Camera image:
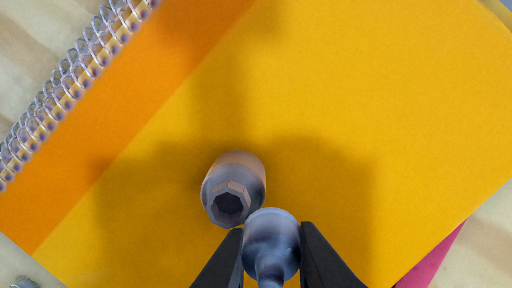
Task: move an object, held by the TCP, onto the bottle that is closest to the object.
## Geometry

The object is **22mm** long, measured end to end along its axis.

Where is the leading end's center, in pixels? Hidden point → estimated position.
[272, 232]

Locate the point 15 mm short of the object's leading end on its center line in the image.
[271, 266]

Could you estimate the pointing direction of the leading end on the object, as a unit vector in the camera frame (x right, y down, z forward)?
[0.05, -0.35, 0.93]

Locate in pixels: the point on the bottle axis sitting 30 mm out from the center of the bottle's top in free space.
[210, 252]

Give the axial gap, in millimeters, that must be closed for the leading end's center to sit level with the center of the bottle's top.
3 mm

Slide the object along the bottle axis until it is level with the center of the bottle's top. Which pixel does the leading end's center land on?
[272, 228]

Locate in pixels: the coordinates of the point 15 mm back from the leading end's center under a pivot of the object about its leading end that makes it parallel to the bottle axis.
[271, 255]

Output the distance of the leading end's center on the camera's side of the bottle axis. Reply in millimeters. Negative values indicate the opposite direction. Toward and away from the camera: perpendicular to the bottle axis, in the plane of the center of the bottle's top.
-3

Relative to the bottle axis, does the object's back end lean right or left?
Right

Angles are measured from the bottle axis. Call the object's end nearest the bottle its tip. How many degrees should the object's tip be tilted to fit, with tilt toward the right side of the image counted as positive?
2°

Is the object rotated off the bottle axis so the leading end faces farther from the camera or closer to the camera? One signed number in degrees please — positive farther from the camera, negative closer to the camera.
-12

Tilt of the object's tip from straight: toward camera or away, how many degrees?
Toward, 12°

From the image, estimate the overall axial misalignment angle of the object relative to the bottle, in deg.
12
